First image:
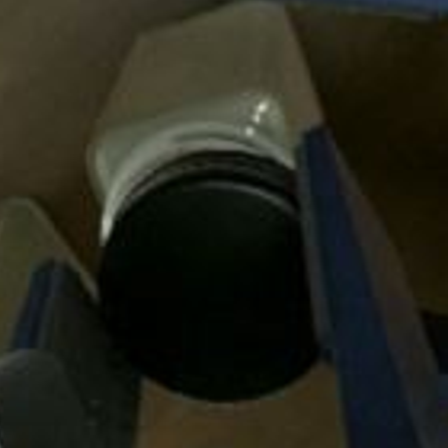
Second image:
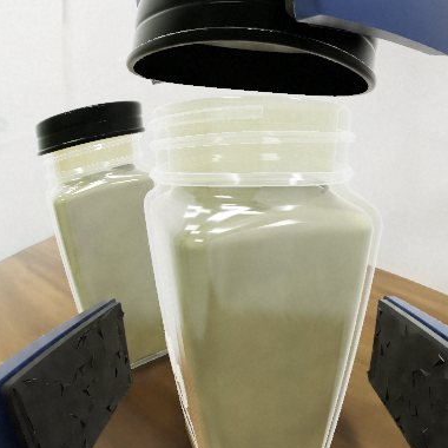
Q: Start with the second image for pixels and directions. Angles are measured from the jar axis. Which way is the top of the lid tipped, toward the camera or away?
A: away
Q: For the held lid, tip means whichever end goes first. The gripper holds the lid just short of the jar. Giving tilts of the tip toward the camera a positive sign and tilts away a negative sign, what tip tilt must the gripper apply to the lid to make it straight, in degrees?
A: -4°
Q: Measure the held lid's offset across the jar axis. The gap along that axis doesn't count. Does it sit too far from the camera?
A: No.
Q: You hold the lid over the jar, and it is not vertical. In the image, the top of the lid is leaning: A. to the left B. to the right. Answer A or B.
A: B
